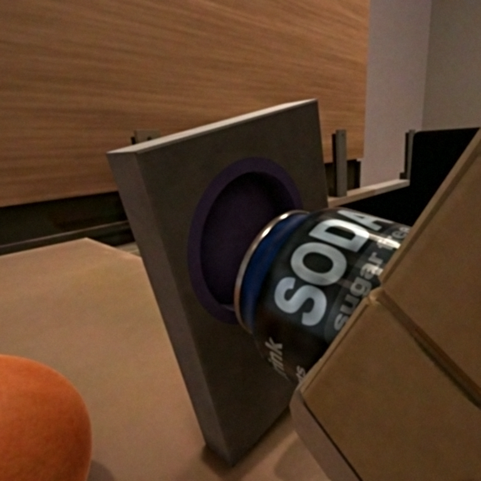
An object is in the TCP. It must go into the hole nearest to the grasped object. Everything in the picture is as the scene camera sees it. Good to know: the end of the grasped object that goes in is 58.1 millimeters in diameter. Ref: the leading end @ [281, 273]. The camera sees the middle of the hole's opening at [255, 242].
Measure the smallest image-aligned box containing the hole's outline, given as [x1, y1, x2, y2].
[199, 171, 297, 311]
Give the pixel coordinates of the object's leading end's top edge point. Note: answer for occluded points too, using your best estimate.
[305, 211]
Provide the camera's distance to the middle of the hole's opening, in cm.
14.7 cm
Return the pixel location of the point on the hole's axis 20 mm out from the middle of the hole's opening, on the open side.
[293, 250]
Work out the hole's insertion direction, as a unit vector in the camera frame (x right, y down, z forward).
[-0.70, -0.15, 0.70]
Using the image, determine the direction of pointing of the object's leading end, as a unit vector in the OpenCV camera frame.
[-0.69, -0.31, 0.66]
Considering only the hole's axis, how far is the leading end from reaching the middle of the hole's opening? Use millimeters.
11.7 mm
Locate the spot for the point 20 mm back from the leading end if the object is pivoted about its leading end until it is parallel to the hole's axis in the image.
[322, 284]
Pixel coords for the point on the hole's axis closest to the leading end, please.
[277, 247]
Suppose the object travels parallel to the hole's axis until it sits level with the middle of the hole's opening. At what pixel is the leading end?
[260, 267]
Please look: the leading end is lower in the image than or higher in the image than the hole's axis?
Lower
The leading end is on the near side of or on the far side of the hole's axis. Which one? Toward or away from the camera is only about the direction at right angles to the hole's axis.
Far side
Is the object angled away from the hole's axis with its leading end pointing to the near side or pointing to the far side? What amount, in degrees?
3° to the near side
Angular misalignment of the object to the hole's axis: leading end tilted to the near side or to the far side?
Near side
